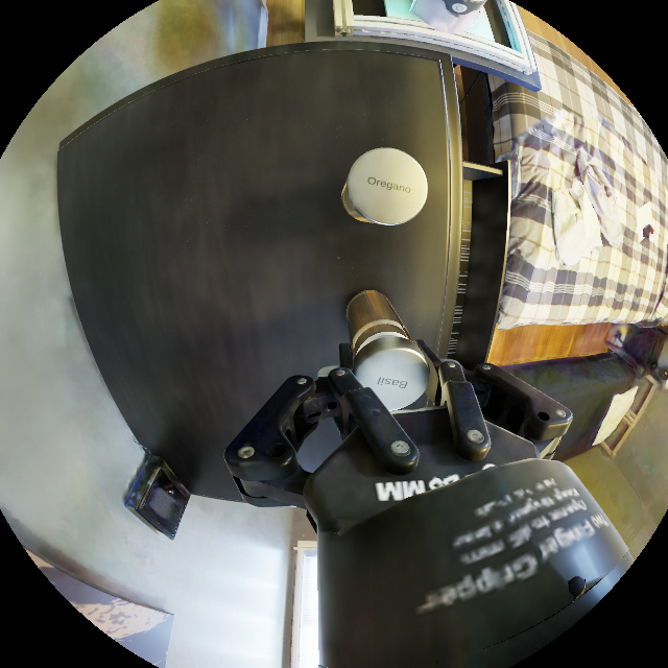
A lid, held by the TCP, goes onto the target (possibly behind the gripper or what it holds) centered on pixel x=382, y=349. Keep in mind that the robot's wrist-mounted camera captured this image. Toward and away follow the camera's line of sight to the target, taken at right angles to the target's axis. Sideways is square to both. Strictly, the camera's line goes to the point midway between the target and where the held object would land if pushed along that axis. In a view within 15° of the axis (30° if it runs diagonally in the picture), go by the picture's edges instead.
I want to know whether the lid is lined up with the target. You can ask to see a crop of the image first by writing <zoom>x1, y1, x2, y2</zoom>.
<zoom>300, 290, 430, 420</zoom>
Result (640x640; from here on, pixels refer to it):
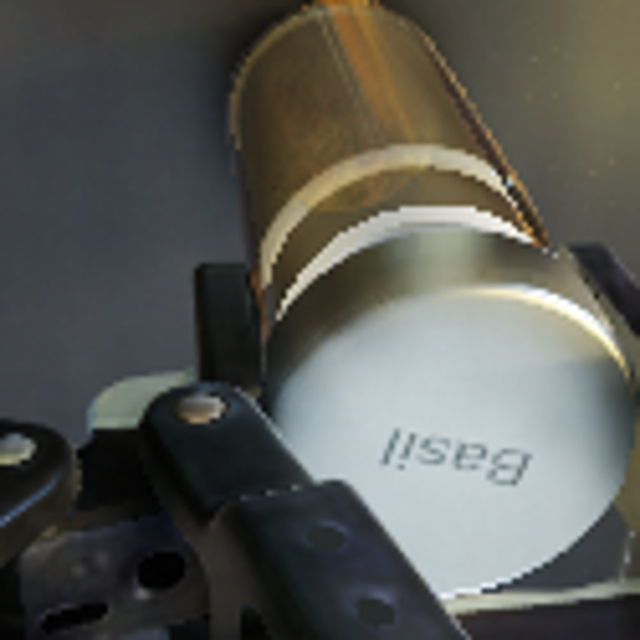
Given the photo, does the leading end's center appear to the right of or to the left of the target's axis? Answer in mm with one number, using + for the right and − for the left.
-0.5
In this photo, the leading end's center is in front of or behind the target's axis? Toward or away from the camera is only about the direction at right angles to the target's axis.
In front
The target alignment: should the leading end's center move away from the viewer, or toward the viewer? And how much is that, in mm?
Away, 4.0 mm
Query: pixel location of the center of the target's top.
(406,295)
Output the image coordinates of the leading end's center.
(434,388)
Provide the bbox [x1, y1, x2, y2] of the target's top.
[255, 154, 550, 421]
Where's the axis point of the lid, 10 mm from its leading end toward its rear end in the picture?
(450,438)
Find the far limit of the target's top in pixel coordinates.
(446,411)
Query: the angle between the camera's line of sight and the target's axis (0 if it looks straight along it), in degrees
31 degrees
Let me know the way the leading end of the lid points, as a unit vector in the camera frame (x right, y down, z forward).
[-0.01, -0.45, 0.89]
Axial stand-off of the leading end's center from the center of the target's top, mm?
28.9 mm
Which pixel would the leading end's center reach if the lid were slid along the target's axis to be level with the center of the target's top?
(394,273)
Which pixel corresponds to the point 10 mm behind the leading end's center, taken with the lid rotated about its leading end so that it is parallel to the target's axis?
(450,436)
